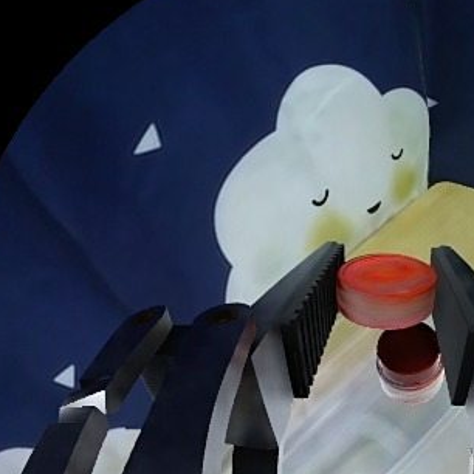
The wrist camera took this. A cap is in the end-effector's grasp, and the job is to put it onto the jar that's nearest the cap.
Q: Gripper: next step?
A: Swing the cap's rear end 10 deg to the left and 17 deg toward the viewer, pivoting on its leading end. Shift the cap 6.3 mm to the right. Then guide it straight on.
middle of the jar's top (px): (408, 345)
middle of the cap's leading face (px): (385, 301)
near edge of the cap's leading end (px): (391, 330)
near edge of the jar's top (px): (413, 374)
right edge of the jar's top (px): (440, 341)
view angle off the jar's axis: 32 deg
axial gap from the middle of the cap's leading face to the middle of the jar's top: 31.1 mm
